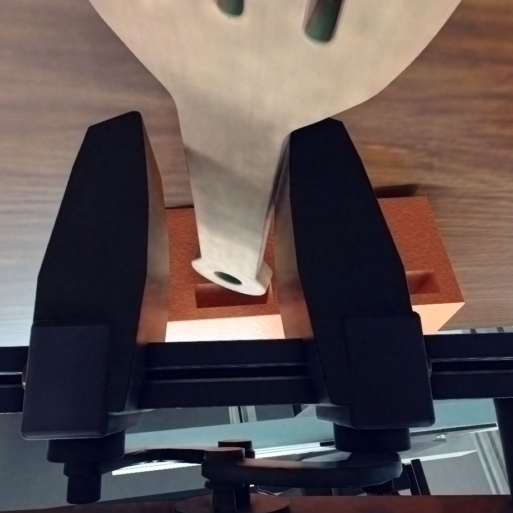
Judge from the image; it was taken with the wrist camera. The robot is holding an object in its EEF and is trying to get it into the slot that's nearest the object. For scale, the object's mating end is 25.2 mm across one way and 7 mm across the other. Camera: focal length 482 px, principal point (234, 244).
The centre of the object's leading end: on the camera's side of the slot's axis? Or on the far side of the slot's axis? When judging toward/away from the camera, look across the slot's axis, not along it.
far side

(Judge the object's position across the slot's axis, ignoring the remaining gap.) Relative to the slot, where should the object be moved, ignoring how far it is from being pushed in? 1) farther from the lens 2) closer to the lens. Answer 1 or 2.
2

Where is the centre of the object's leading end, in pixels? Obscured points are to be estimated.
(231, 279)

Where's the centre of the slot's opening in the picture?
(233, 293)

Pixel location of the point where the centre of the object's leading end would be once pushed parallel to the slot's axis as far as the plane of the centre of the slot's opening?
(231, 289)

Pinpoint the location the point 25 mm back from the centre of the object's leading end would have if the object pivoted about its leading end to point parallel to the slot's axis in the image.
(232, 240)

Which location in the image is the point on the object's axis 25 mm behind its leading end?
(232, 256)

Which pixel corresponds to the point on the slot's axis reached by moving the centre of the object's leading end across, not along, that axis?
(233, 284)

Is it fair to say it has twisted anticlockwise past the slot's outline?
No

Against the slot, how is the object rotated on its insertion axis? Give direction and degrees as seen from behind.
Clockwise 26°

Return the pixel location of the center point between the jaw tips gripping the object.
(222, 134)

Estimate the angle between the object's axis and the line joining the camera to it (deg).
15 deg

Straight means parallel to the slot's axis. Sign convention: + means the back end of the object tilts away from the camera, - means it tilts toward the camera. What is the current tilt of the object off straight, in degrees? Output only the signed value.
-12

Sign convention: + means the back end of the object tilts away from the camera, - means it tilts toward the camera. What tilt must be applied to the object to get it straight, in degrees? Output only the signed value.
+12

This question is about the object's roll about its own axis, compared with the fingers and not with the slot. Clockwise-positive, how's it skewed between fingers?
+23°

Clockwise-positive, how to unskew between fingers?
-23°

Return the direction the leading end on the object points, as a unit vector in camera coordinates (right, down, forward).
[-0.01, 0.33, 0.94]
